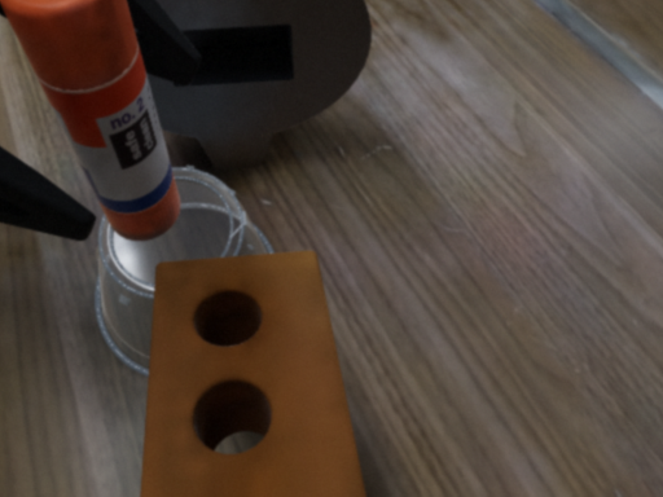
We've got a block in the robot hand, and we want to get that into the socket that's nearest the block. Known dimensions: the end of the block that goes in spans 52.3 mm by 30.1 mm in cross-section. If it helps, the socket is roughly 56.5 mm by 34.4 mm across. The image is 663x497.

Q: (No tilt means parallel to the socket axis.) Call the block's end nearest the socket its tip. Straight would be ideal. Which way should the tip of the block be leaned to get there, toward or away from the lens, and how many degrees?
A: Toward the lens, 15°
